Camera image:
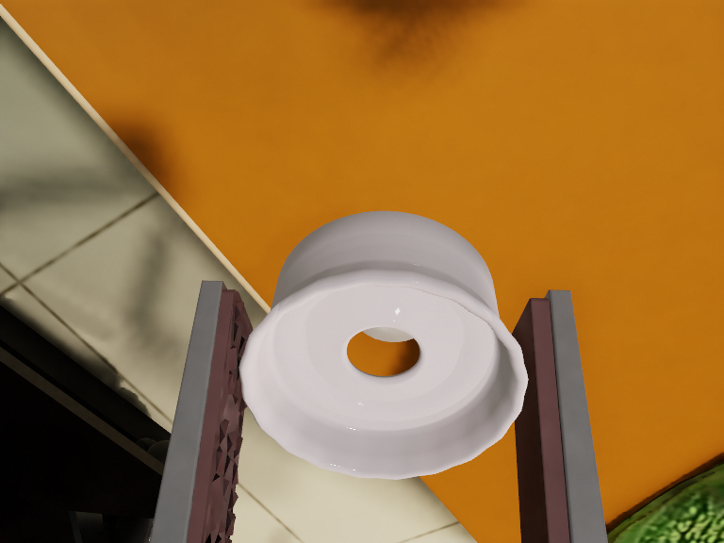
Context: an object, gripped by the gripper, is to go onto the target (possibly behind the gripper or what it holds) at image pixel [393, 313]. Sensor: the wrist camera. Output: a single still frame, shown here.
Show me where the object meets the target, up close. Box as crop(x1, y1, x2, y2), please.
crop(200, 150, 540, 490)
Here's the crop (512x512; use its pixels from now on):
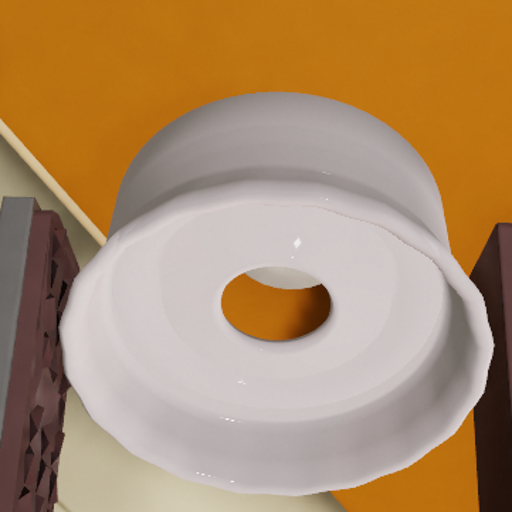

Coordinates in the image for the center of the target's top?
[291, 246]

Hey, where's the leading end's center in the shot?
[278, 230]

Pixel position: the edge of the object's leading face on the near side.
[281, 90]

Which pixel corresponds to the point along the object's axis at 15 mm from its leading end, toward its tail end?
[275, 311]

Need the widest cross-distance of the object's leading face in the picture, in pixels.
328

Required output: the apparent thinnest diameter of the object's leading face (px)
254

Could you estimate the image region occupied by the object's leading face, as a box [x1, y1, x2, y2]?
[116, 90, 443, 345]

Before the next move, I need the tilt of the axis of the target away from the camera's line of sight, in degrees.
37

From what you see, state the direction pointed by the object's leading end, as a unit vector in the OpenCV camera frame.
[0.05, -0.59, 0.80]

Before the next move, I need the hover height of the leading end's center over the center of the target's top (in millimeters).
1

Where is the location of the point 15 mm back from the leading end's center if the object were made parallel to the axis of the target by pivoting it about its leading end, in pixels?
[275, 306]

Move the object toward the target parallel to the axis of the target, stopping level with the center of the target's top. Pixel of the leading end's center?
[278, 224]

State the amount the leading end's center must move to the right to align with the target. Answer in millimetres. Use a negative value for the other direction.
2

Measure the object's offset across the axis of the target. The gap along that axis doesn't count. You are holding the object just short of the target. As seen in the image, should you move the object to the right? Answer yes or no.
Yes

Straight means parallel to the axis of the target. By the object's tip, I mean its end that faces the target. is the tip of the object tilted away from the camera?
no

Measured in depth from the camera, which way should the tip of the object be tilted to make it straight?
Away from the camera

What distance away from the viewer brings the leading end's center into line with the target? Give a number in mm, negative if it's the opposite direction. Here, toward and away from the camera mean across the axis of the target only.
3

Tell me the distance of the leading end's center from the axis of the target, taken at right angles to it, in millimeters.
4
